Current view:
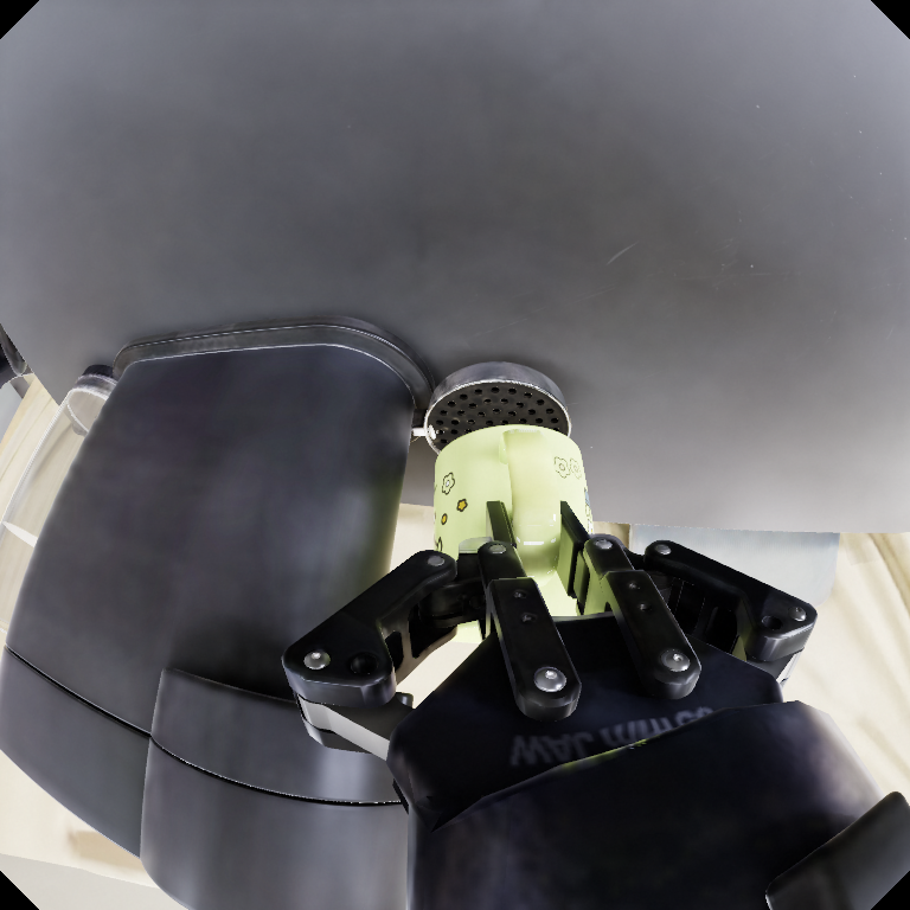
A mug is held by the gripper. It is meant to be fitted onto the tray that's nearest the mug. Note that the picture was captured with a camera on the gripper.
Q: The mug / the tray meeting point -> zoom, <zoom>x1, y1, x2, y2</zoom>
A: <zoom>250, 250, 640, 640</zoom>
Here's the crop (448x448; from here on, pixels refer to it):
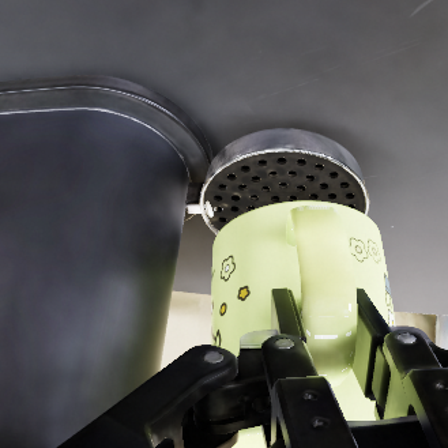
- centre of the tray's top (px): (277, 210)
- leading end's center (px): (296, 246)
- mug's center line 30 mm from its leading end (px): (300, 302)
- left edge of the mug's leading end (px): (213, 250)
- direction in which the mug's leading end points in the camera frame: [0.00, -0.86, 0.51]
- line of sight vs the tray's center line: 52.3°
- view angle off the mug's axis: 61.2°
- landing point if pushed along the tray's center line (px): (297, 209)
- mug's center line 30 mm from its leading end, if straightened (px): (296, 300)

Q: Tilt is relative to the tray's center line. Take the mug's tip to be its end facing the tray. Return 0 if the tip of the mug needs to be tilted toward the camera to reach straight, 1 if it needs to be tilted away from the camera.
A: 1

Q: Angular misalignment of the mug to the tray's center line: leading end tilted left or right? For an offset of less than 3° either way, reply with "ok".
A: left

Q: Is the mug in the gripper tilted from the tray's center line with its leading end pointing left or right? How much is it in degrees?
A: left, 4.1°

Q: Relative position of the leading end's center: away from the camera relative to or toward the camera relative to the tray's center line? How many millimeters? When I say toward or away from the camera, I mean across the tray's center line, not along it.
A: toward, 0.9 mm
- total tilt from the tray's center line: 6.1°
